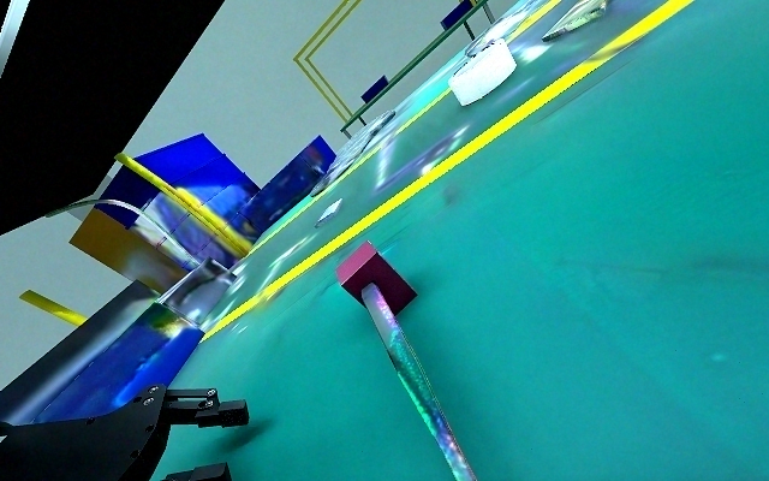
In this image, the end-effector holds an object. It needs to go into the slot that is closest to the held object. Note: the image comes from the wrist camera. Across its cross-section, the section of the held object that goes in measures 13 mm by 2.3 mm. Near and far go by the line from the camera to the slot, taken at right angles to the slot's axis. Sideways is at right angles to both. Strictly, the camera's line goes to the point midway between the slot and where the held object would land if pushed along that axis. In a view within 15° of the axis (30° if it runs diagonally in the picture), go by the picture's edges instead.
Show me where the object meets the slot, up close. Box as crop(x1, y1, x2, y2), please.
crop(290, 220, 420, 350)
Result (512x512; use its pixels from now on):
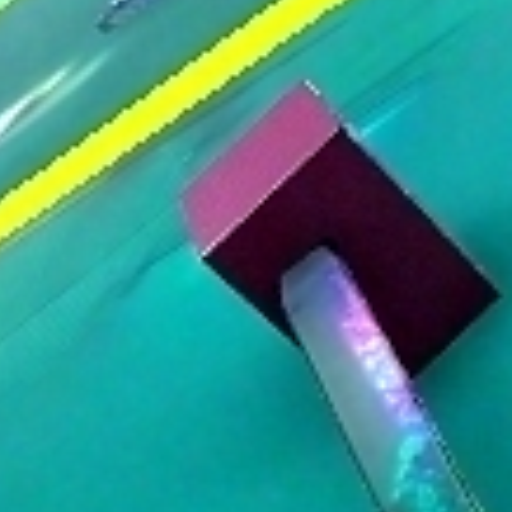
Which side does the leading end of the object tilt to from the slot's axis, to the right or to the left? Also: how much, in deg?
left, 0.2°
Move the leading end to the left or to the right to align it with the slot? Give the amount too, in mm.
0 mm
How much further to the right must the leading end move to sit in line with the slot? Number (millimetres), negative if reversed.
0
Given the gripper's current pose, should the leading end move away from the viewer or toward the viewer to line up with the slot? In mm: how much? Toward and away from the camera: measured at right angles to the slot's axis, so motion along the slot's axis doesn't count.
away, 2 mm
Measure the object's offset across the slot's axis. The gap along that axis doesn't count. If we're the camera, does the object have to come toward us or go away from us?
away from us
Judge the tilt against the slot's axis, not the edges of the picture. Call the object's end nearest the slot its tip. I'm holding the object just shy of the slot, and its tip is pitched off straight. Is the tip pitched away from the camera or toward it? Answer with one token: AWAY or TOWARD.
TOWARD
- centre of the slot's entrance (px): [305, 267]
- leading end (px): [302, 264]
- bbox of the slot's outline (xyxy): [269, 233, 341, 301]
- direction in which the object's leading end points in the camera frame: [-0.30, -0.32, 0.90]
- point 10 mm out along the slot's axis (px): [318, 293]
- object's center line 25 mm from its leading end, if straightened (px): [338, 334]
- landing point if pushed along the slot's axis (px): [301, 261]
